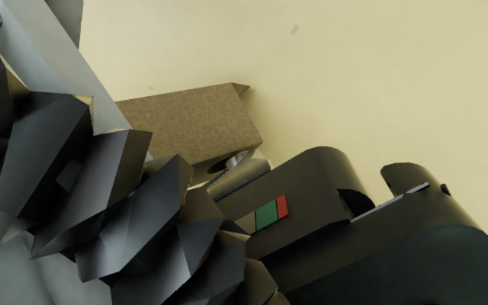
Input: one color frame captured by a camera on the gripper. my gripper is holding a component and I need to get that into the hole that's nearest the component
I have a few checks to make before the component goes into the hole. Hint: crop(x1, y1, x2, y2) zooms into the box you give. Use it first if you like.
crop(180, 110, 280, 210)
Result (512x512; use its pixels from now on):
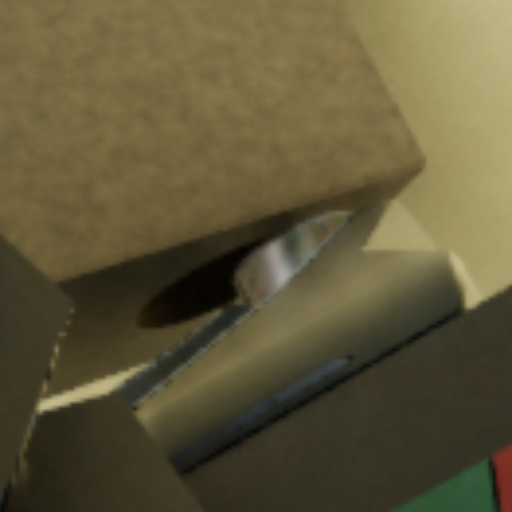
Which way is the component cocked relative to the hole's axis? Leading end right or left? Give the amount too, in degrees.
0.5° right
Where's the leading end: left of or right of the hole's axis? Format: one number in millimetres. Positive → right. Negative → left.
6.8
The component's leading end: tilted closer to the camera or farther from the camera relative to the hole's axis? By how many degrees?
1.6° farther
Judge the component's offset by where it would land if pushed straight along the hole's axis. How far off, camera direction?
3.2 mm too close to the camera.
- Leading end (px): [296, 245]
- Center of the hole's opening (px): [225, 280]
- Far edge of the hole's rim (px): [237, 299]
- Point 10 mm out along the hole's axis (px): [276, 382]
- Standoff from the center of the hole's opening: 0.9 mm
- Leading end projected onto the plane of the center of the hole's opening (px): [291, 236]
